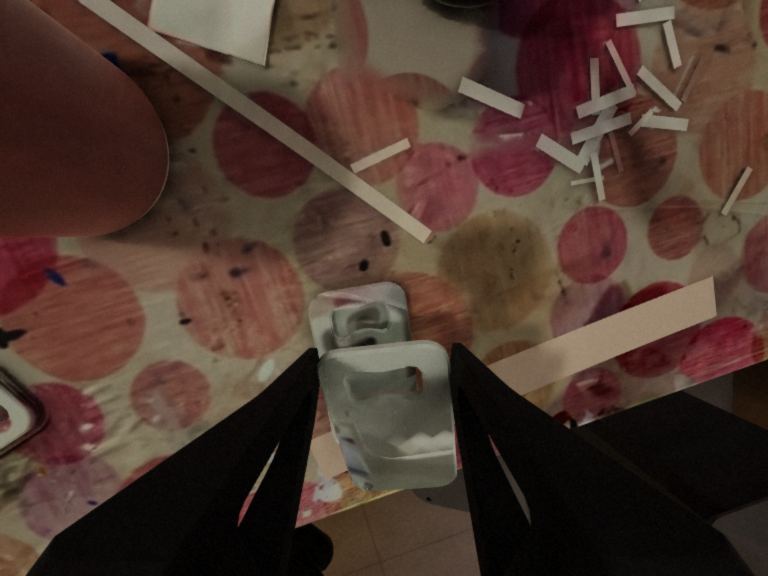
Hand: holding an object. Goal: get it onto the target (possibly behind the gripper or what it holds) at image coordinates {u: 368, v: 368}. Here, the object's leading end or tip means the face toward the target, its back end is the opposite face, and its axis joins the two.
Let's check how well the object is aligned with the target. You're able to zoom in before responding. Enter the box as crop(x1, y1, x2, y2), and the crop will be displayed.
crop(80, 166, 490, 576)
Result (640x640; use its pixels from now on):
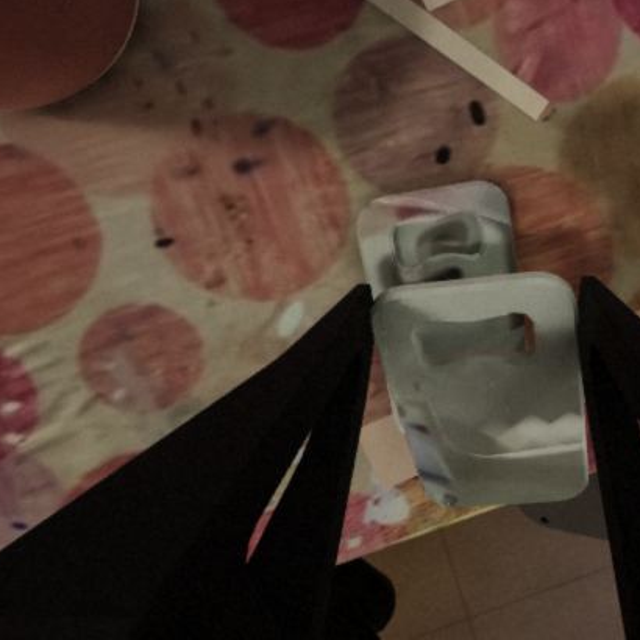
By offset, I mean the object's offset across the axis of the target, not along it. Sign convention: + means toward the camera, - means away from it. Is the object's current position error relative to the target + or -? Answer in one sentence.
The error is -.
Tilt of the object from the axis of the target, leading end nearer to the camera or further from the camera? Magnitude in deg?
15.7 degrees nearer
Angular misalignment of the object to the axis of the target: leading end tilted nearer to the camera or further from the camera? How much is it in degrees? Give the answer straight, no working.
15.7 degrees nearer
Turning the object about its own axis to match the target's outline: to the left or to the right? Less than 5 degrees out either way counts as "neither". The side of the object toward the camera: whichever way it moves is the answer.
neither
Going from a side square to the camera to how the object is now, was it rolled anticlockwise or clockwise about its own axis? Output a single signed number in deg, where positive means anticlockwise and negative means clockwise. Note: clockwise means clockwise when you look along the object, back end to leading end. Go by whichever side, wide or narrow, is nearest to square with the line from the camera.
7.2
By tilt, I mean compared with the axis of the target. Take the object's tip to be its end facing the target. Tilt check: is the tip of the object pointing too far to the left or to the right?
right
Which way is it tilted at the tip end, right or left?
right
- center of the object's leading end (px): (489, 399)
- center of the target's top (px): (450, 315)
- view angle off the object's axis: 51.2 degrees
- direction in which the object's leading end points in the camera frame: [0.02, -0.47, 0.88]
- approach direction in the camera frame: [-0.15, -0.17, 0.97]
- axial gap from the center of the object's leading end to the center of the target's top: 32.7 mm
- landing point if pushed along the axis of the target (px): (472, 342)
